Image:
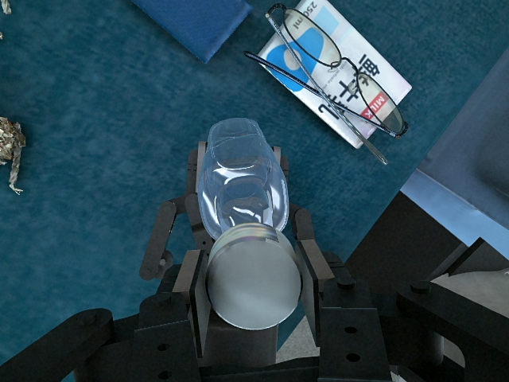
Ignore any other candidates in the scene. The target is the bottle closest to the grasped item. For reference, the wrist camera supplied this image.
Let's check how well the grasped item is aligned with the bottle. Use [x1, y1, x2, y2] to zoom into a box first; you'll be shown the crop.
[150, 140, 360, 350]
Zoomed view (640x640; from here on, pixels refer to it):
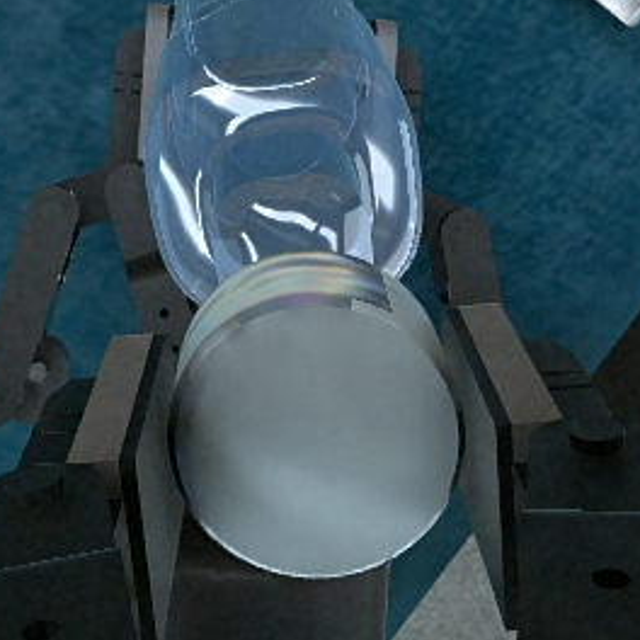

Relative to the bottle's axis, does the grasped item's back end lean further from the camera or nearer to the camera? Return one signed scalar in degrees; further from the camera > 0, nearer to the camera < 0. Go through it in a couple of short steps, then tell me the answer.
Leading end at [312, 380]
10 mm back along its center line: [315, 414]
If it were straight, that would be at [317, 422]
The difference has a component of 8.5 px nearer to the camera
At about 7.4 px/mm, that's 8.5 / 7.4 = 1.1 mm
Its back end leans asin(1.1 / 10) = 6° that way, so its leading end points further from the camera
Answer: -6

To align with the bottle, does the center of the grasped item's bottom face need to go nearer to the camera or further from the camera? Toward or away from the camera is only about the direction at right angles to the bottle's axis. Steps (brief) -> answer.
Leading end at [312, 380], bottle at [293, 252]
Gap along the axis ≈ 44.4 mm
Pushed straight on, it lands at [294, 241]
Its miss has a component of 10.0 px nearer to the camera
Scale that way ≈ 5.79 px/mm
Offset = 10.0 / 5.79 = 1.7 mm
Answer: Further

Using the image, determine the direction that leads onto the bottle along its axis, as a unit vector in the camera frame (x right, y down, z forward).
[-0.07, -0.33, 0.94]

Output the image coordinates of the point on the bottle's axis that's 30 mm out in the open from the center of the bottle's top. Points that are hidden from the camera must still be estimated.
[304, 339]

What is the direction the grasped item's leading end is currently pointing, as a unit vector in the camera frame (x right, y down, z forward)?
[-0.04, -0.22, 0.97]

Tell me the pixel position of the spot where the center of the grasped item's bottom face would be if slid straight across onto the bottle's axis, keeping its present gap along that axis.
[311, 393]
